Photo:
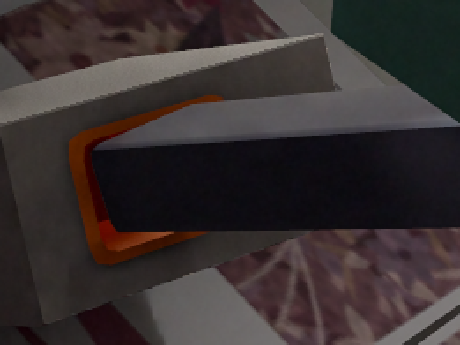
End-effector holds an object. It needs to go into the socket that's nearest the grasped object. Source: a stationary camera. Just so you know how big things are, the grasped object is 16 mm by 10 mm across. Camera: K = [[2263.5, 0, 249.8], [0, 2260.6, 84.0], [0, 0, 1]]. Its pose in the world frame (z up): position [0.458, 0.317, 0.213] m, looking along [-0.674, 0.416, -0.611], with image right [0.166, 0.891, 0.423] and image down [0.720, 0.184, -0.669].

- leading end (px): [155, 167]
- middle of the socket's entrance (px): [161, 178]
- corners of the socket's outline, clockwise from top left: [79, 143], [214, 104], [238, 211], [105, 255]
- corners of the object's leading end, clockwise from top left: [82, 148], [198, 99], [224, 185], [110, 237]
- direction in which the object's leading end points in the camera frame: [-0.60, 0.06, 0.80]

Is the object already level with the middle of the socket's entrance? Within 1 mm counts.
no
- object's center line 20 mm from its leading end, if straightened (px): [267, 161]
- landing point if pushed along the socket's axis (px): [139, 168]

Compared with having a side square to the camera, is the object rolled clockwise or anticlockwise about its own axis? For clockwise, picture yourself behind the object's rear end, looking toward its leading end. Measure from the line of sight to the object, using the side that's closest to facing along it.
anticlockwise

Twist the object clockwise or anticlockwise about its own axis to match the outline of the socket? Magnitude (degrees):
5.5 degrees clockwise

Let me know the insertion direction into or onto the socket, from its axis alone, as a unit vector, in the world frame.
[-0.60, -0.18, -0.78]

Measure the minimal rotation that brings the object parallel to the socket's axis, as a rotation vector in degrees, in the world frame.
[0, 0, 0]

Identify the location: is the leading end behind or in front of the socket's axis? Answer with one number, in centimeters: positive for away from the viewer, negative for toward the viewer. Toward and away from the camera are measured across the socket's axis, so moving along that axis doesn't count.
-0.28
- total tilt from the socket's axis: 0.7 degrees
